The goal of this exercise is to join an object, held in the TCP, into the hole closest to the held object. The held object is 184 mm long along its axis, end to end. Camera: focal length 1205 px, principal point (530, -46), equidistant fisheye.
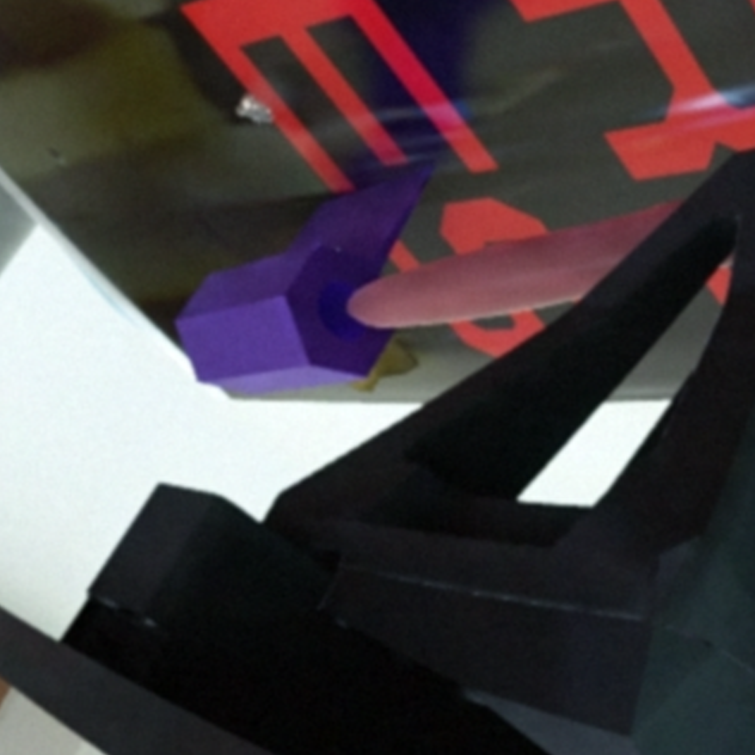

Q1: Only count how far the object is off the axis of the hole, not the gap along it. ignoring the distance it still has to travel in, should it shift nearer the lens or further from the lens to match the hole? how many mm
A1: further from the lens, 4 mm
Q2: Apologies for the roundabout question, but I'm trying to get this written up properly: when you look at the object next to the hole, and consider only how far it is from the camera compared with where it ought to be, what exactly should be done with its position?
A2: Move it farther from the camera
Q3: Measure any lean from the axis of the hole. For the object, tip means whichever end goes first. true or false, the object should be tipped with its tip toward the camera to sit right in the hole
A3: true
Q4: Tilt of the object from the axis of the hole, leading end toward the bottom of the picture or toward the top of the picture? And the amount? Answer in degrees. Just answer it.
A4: Up, 1 degree
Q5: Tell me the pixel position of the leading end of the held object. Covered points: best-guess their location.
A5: (352, 309)
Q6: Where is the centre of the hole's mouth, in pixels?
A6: (343, 311)
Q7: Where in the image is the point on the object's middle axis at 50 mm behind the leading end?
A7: (536, 270)
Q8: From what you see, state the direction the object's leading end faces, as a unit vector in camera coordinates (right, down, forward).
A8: [-0.69, 0.34, 0.65]
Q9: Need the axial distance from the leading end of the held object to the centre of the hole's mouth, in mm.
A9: 9 mm
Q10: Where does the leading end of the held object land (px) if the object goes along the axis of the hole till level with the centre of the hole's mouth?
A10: (326, 315)
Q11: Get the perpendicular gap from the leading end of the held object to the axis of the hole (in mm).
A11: 4 mm
